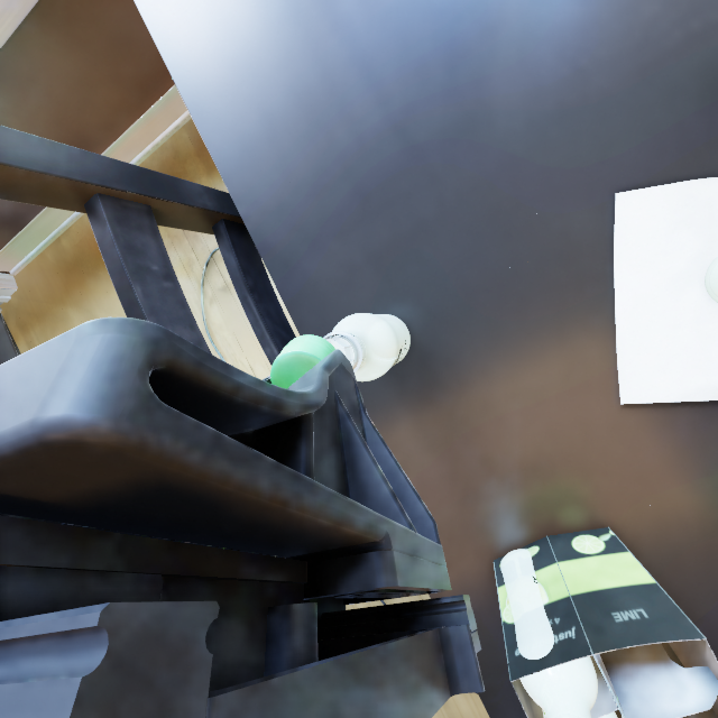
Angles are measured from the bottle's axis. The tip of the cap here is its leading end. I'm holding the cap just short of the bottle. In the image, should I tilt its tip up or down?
Down
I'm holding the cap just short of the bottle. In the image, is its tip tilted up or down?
Up
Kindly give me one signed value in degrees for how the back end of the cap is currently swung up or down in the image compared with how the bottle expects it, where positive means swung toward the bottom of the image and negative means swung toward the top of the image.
+18°
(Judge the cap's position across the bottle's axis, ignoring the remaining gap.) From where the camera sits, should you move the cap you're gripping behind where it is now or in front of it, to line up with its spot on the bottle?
Behind
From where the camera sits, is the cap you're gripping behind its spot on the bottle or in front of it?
In front
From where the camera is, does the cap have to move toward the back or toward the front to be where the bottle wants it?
back
